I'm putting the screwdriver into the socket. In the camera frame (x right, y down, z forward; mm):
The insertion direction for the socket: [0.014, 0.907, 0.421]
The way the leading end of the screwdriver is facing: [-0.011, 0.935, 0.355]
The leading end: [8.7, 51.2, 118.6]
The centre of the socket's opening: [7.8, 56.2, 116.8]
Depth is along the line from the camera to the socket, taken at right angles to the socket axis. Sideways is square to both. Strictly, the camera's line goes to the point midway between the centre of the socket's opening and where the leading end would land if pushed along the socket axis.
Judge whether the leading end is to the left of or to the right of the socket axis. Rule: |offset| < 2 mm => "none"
none
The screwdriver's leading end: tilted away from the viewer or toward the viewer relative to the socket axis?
toward
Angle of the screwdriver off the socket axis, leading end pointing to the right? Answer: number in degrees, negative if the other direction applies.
-1
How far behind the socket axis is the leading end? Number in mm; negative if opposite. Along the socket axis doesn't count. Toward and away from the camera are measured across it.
3.8
